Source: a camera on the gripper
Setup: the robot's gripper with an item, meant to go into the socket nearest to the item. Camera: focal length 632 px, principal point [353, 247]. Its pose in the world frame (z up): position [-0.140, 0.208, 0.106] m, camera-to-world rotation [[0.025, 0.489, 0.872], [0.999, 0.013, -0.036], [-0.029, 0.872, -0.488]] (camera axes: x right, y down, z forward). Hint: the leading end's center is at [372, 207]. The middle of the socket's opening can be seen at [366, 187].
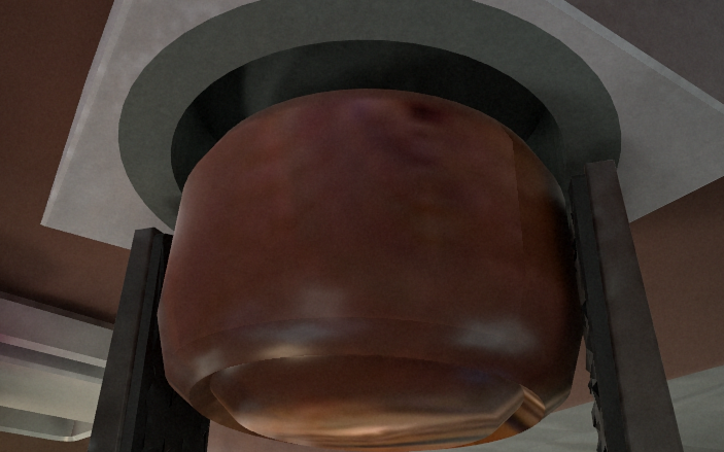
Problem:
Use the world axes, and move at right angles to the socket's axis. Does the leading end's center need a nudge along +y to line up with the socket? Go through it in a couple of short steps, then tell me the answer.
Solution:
Move right ≈ -1.1 mm, along [0.01, 1.00, 0.00]
Move farther from the camera ≈ -5.6 mm, along [1.00, -0.01, 0.00]
y: -1.1 × 1.0 + -5.6 × -0.01 = -1.0 mm
=> No
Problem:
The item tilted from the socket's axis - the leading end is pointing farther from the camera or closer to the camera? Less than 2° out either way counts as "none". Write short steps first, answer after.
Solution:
Leading end at [372, 207]
30 mm back along its center line: [366, 360]
If it were straight, that would be at [369, 361]
The difference has a component of 0.2 px closer to the camera
At about 2.02 px/mm, that's 0.2 / 2.02 = 0.1 mm
Its rear end leans asin(0.1 / 30) = 0° that way
=> none
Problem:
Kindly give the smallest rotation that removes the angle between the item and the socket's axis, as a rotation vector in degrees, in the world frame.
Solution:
[-1, 0, 0]
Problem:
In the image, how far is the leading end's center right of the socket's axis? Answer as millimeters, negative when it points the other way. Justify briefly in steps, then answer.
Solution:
Leading end at [372, 207], socket at [366, 187]
Gap along the axis ≈ 0.5 mm
Pushed straight in, it lands at [372, 204]
Its miss has a component of 5.8 px right
Scale that way ≈ 5.45 px/mm
Offset = 5.8 / 5.45 = 1.1 mm
=> 1.1
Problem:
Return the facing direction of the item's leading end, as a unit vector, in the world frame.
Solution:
[0.00, 0.01, -1.00]
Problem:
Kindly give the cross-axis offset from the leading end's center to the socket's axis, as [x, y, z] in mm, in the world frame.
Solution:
[-5.6, -1.0, 0.0]
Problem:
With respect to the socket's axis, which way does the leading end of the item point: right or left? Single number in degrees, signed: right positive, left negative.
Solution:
1
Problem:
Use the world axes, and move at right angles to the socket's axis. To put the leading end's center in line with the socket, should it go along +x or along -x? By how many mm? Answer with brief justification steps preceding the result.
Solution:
Move right ≈ -1.1 mm, along [0.01, 1.00, 0.00]
Move farther from the camera ≈ -5.6 mm, along [1.00, -0.01, 0.00]
x: -1.1 × 0.01 + -5.6 × 1.0 = -5.6 mm
=> -x, 5.6 mm
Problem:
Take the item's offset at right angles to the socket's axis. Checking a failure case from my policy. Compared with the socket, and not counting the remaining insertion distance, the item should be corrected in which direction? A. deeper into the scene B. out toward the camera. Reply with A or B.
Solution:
B
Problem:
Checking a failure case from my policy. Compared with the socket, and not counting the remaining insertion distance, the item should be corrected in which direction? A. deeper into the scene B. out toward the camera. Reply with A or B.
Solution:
B
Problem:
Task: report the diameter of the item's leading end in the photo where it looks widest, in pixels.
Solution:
350 px
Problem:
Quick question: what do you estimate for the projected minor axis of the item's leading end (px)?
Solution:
196 px
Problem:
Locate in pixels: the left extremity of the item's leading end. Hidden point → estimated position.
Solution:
[202, 202]
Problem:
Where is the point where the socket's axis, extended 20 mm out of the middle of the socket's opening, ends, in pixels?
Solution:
[364, 288]
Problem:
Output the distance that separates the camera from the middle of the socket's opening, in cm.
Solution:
11.4 cm
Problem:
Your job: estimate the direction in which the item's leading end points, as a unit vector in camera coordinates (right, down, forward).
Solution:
[0.04, -0.87, 0.49]
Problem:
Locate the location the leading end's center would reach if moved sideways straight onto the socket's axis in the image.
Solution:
[366, 190]
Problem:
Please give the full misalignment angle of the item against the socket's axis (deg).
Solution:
1°
